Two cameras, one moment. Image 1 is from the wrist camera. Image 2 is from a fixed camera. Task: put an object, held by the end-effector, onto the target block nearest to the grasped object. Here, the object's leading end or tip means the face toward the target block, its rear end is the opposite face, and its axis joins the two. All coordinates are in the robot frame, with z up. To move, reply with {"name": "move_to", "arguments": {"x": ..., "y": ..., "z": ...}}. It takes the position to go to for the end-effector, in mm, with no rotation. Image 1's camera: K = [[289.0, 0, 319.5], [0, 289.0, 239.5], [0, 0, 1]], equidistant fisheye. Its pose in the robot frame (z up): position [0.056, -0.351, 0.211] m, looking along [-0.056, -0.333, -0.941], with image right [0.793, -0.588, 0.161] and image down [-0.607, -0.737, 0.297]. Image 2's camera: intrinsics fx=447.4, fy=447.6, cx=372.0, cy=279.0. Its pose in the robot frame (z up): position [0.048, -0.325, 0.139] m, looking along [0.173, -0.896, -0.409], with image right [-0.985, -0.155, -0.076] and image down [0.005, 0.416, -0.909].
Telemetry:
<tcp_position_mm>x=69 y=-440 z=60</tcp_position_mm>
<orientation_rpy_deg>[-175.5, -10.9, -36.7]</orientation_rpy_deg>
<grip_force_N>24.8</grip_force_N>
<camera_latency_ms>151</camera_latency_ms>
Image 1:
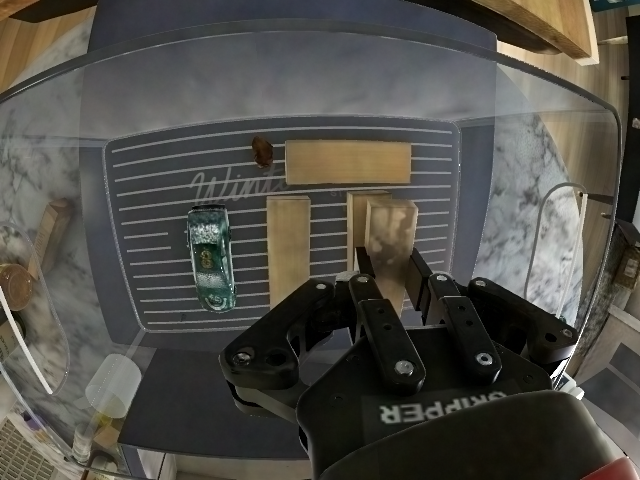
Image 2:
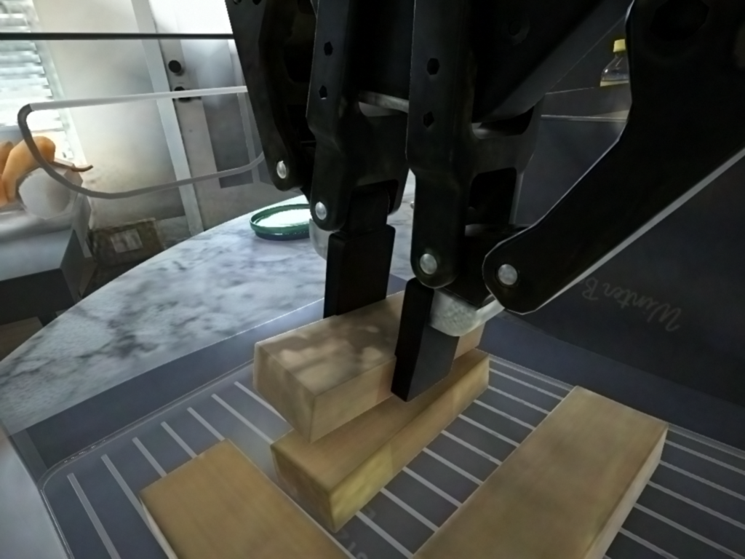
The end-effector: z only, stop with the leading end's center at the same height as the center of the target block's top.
{"name": "move_to", "arguments": {"x": 69, "y": -440, "z": 51}}
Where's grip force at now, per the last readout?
24.8 N
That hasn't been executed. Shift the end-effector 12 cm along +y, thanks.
{"name": "move_to", "arguments": {"x": 69, "y": -320, "z": 60}}
